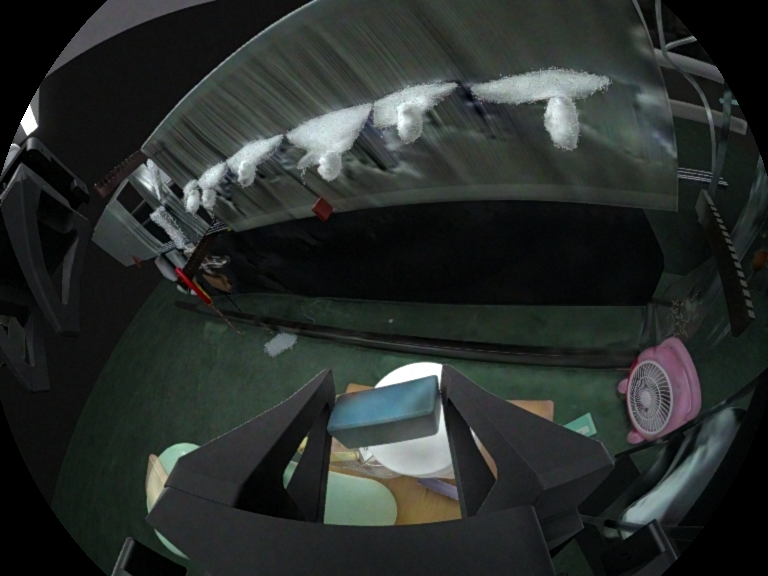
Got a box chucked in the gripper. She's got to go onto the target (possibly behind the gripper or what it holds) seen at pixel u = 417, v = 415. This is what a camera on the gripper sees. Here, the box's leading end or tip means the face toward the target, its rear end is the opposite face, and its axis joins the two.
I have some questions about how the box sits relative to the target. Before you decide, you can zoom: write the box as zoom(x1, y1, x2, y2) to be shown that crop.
zoom(290, 290, 570, 570)
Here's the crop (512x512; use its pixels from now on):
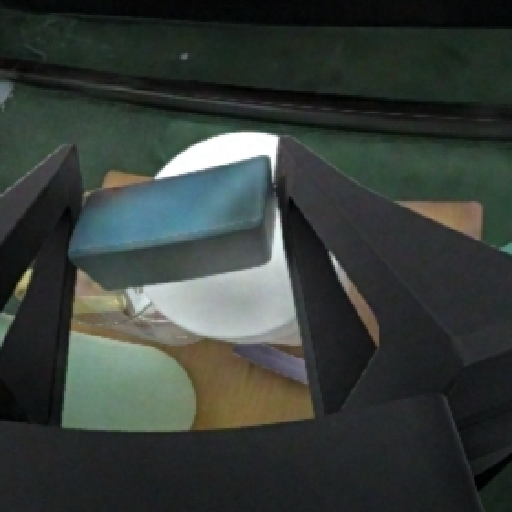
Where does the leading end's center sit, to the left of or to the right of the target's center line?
left
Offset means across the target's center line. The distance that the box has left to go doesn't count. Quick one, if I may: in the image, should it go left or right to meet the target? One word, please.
right
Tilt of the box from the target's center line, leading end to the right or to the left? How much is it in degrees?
left, 6°
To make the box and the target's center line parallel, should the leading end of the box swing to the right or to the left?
right
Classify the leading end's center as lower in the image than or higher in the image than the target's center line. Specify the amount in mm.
lower, 14.0 mm
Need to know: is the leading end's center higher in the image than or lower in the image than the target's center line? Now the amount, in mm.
lower, 14.0 mm
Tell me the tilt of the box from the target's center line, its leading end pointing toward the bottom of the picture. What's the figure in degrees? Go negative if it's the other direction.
7
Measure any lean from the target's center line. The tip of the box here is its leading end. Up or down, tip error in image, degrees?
Down 7°
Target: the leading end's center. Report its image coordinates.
(191, 250)
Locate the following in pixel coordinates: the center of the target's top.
(233, 229)
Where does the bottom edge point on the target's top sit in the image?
(238, 339)
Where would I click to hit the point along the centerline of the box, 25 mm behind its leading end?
(168, 209)
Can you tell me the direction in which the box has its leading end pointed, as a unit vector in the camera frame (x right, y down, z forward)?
[0.23, 0.75, 0.62]
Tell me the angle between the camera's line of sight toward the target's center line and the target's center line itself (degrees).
20°
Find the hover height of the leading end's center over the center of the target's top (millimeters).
33.3 mm
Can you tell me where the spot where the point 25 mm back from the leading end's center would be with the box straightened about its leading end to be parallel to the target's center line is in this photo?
(155, 223)
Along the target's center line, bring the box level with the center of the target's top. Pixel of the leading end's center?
(224, 273)
